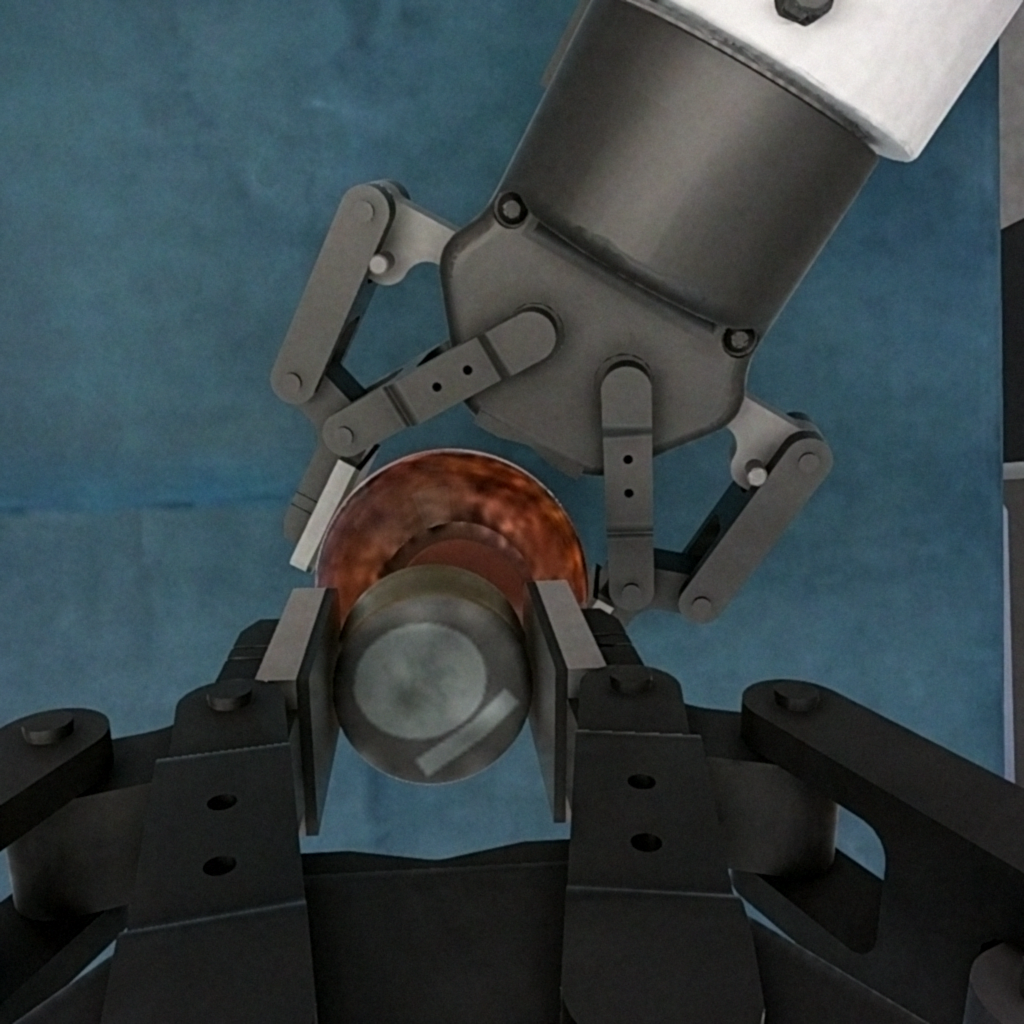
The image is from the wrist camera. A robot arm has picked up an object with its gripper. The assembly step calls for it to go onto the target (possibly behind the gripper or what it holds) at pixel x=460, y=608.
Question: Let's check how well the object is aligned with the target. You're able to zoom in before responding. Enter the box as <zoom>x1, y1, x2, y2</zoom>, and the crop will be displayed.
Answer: <zoom>230, 480, 630, 880</zoom>
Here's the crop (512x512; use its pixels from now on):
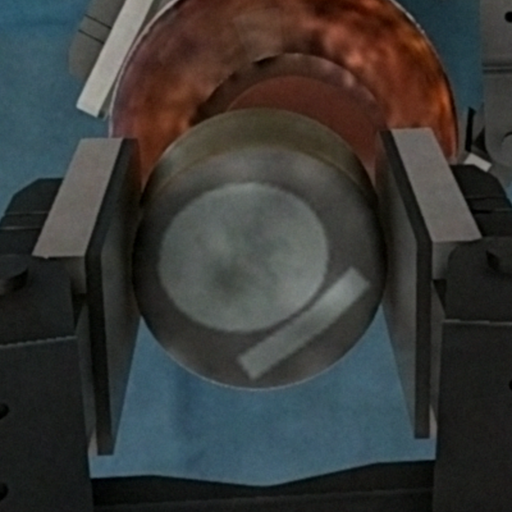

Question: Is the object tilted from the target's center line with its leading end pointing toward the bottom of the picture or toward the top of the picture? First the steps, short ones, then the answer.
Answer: Leading end at (259, 225)
10 mm back along its center line: (260, 249)
If it were straight, that would be at (260, 238)
The difference has a component of 11.9 px toward the bottom of the picture
At about 8.37 px/mm, that's 11.9 / 8.37 = 1.4 mm
Its tail end leans asin(1.4 / 10) = 8° that way, so its leading end points toward the top of the picture
So: up

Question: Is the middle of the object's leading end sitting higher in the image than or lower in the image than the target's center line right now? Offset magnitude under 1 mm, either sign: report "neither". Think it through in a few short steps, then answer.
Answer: Leading end at (259, 225), target at (295, 164)
Gap along the axis ≈ 22.7 mm
Pushed straight on, it lands at (258, 203)
Its miss has a component of 38.6 px toward the bottom of the picture
Scale that way ≈ 6.85 px/mm
Offset = 38.6 / 6.85 = 5.6 mm
So: lower

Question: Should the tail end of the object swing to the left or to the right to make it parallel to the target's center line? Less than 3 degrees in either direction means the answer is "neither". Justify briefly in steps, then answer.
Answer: Leading end at (259, 225)
10 mm back along its center line: (260, 249)
If it were straight, that would be at (260, 238)
The difference has a component of 0.1 px to the right
At about 8.4 px/mm, that's 0.1 / 8.4 = 0.0 mm
Its tail end leans asin(0.0 / 10) = 0° that way
So: neither

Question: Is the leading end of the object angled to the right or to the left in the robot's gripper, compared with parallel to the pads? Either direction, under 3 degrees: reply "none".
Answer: none

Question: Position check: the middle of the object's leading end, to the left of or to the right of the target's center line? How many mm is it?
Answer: 5.4 mm left

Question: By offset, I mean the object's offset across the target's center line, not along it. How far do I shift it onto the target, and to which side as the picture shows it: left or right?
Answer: 5.4 mm to the right
